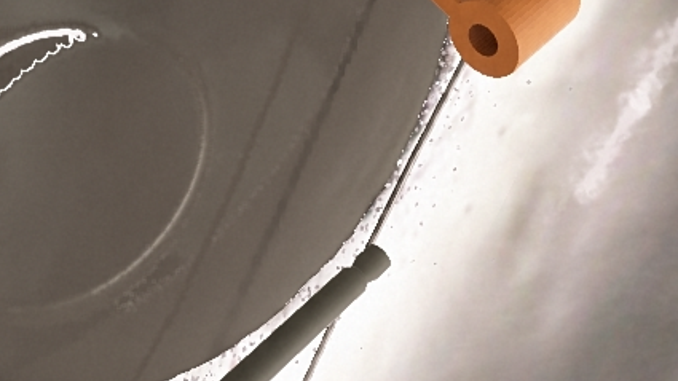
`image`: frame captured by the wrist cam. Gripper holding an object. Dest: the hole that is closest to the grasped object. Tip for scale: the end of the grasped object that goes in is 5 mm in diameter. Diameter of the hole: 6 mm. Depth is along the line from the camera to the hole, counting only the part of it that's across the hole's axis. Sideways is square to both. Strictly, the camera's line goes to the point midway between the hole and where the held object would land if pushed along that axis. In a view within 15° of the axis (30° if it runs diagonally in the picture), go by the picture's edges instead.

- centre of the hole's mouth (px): [483, 40]
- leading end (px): [379, 256]
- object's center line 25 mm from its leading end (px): [266, 361]
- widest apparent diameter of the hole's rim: 37 px
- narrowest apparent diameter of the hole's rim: 24 px
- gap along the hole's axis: 33 mm
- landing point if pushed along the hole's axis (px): [502, 142]
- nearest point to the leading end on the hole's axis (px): [346, 151]

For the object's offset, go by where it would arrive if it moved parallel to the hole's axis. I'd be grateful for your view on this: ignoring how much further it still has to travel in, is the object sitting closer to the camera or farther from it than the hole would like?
farther

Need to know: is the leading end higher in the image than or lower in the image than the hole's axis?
lower

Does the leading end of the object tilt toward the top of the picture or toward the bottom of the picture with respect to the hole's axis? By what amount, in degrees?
0 deg
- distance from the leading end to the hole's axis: 21 mm
